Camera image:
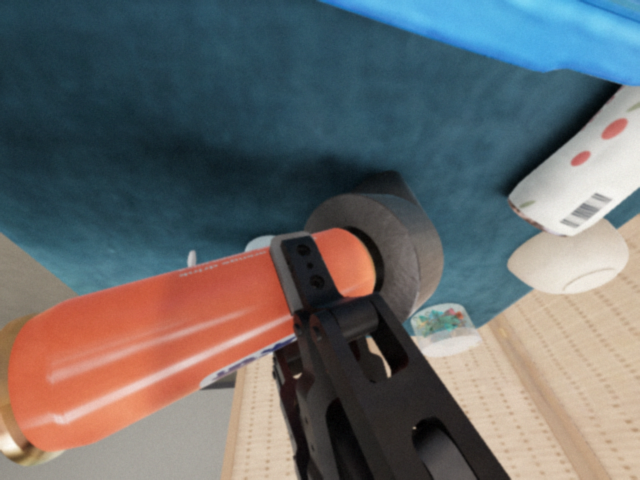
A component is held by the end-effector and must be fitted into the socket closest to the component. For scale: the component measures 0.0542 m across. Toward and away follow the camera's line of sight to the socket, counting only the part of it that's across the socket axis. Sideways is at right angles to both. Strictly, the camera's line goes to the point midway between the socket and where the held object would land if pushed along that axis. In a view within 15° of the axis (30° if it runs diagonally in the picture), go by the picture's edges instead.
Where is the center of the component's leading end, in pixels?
[351, 264]

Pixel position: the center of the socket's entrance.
[347, 265]

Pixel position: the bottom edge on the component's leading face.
[364, 297]

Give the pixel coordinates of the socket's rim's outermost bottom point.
[362, 305]

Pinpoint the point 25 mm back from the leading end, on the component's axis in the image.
[320, 276]

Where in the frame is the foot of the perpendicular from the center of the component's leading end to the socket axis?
[341, 268]

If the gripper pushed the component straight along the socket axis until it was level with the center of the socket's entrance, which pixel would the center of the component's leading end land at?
[357, 262]

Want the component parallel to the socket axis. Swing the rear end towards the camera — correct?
yes

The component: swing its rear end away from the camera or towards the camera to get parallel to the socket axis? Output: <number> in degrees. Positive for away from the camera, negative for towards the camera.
-17

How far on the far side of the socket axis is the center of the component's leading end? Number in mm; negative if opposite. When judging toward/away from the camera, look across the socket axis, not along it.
-9

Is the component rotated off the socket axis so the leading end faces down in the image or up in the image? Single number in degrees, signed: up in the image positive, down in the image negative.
1
